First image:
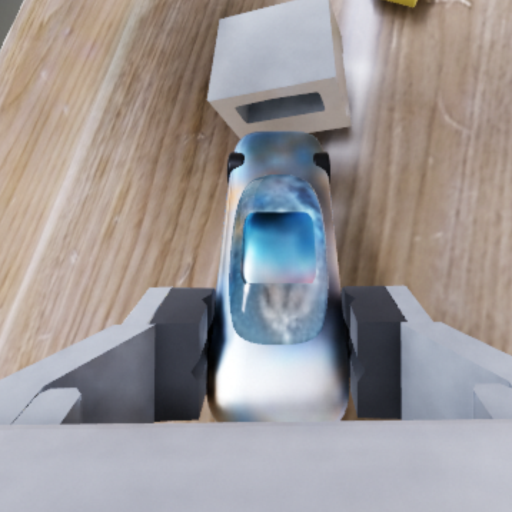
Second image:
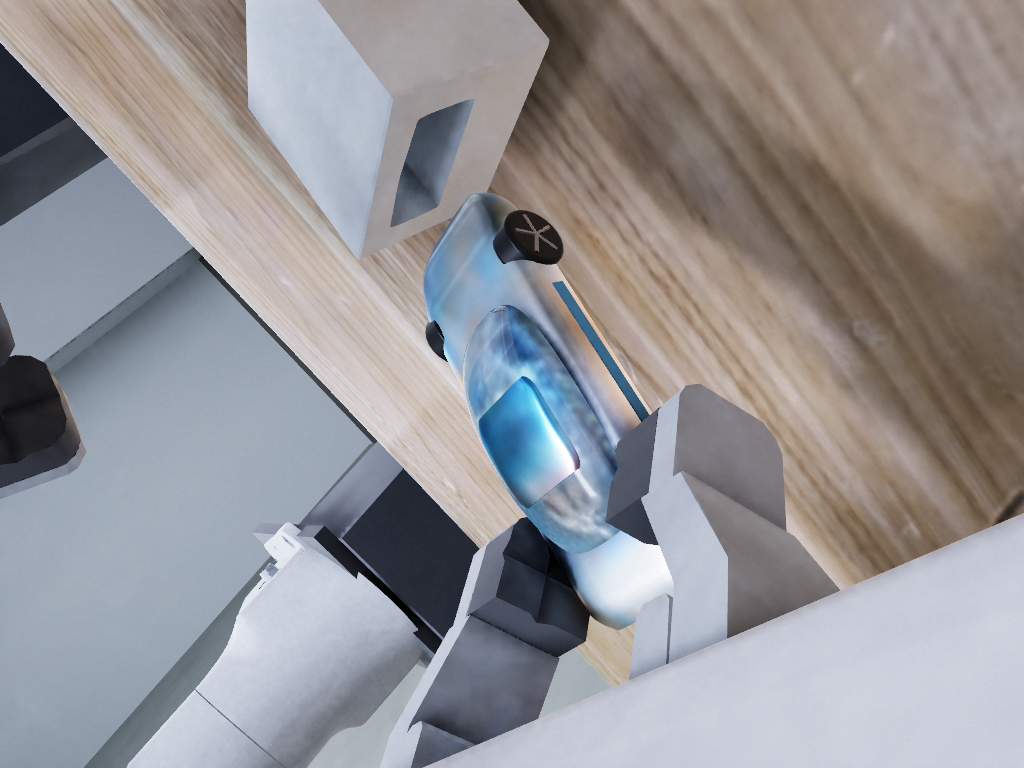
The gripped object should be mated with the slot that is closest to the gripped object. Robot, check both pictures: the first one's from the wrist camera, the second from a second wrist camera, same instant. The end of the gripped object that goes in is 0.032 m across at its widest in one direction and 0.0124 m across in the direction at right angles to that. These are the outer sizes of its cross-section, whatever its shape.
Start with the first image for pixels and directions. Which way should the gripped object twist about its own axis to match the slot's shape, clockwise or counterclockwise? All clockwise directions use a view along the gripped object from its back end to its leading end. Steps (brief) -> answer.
Across its leading end, its midline runs from (249, 131) to (308, 131)
Matched to the slot, that would run from (251, 137) to (307, 125)
So it's rolled about 18° clockwise
=> Counterclockwise
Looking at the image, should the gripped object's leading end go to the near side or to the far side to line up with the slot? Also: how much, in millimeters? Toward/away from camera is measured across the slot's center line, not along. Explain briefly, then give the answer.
The first image: leading end at (279, 131), slot at (279, 108)
The second image: leading end at (450, 224), slot at (427, 168)
Let g be the gap along the axis, d the offset away from the first image's camera, and s the offset to the right in the first image
s ≈ -0.2 mm
In the first image it looks 8.2 mm out along the axis: 0.82 g + 0.57 d = 8.2
In the second image it looks -3.0 mm across the axis (right is positive): 0.63 d + 0.78 s = -3.0
Solving: g = 13.1 mm, d = -4.5 mm
=> Far side, 4.5 mm
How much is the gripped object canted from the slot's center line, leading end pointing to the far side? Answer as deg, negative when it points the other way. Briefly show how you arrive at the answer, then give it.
If it were straight, the gripped object would be seen about 59° from end-on
It's seen about 50° from end-on
Its back end leans 59 - 50 = 9° to the near side, so its leading end points to the far side
=> 9
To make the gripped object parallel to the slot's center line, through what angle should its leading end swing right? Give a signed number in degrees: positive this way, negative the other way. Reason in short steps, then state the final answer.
Leading end at (279, 131)
50 mm back along its center line: (278, 285)
If it were straight, that would be at (276, 292)
The difference has a component of 1.6 px right
At about 3.86 px/mm, that's 1.6 / 3.86 = 0.4 mm
Its back end leans asin(0.4 / 50) = 0° that way
=> 0
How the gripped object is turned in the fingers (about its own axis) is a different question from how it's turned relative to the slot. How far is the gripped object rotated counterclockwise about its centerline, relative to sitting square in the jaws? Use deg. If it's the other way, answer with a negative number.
0
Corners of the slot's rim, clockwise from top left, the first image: (232, 106), (318, 90), (326, 110), (246, 124)
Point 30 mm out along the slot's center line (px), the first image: (279, 182)
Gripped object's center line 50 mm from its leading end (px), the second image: (587, 456)
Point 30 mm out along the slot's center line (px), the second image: (519, 289)
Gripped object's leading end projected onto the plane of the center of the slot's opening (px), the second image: (410, 172)
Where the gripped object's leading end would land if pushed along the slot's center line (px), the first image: (279, 101)
